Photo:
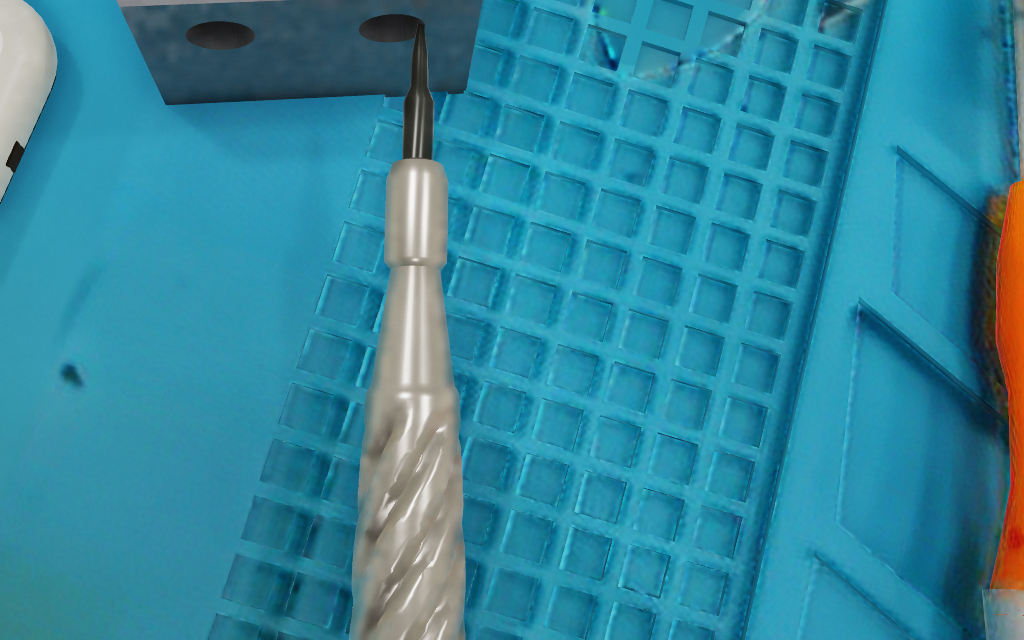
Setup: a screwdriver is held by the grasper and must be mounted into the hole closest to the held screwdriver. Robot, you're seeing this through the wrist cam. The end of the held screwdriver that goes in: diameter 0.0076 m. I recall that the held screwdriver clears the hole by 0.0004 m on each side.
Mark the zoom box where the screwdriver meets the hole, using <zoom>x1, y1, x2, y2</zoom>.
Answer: <zoom>260, 0, 550, 290</zoom>
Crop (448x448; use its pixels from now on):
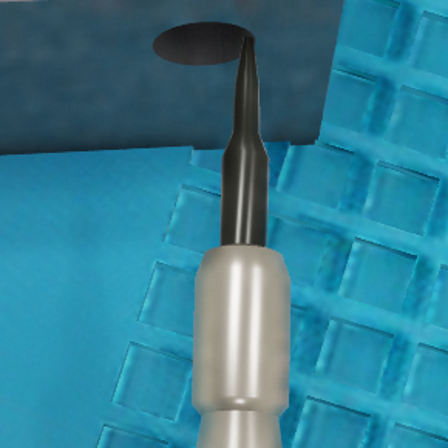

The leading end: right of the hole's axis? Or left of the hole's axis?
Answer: Right

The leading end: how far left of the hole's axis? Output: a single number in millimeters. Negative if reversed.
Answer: -3.6

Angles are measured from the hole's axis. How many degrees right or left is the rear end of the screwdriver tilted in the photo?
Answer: 6° left.

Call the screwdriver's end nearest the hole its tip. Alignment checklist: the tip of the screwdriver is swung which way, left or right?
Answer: right

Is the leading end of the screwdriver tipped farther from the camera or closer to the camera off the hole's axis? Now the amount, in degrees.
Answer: Closer, 3°

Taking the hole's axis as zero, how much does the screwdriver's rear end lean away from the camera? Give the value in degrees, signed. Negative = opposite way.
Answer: +3

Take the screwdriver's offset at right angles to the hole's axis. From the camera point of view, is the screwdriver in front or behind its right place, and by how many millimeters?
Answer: In front, 3.1 mm

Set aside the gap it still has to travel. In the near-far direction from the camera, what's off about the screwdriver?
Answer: It's too near the camera.

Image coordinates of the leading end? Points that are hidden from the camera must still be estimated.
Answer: (248, 38)

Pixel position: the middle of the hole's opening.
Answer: (204, 44)

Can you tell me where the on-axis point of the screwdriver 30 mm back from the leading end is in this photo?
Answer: (240, 404)

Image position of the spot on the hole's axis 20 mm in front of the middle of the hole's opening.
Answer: (222, 277)

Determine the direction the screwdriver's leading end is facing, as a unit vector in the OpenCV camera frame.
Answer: [0.01, -0.99, 0.14]

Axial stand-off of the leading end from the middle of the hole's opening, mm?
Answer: 1.1 mm

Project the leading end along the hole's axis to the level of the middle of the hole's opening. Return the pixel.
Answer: (247, 25)
